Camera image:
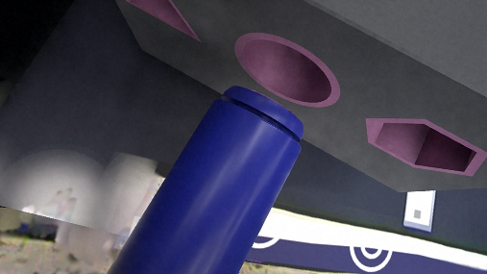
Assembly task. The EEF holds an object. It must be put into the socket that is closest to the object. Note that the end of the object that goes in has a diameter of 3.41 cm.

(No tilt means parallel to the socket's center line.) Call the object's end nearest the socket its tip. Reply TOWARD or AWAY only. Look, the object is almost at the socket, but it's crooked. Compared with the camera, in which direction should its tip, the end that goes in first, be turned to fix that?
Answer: AWAY
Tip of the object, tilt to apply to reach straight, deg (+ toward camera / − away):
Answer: -8°
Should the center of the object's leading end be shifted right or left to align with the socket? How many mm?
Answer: 0.4 mm left
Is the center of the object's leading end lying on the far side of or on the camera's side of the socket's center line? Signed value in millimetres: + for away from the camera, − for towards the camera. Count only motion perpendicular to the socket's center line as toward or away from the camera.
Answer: -5.3
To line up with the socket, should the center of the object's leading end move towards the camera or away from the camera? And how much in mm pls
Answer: 5.3 mm away
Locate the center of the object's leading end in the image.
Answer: [267, 106]
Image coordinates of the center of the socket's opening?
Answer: [284, 74]
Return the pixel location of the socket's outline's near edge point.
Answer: [297, 51]
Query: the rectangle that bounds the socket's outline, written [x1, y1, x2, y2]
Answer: [241, 39, 331, 102]
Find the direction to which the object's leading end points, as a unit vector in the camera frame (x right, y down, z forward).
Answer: [0.49, -0.87, 0.08]
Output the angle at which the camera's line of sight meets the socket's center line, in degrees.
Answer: 64
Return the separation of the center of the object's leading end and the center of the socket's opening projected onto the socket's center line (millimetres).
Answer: 15.4
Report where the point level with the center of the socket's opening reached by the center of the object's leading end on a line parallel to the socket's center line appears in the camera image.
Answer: [289, 68]
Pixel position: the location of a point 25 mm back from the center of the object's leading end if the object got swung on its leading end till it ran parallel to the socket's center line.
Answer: [230, 172]
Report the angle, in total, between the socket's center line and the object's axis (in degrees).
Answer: 8
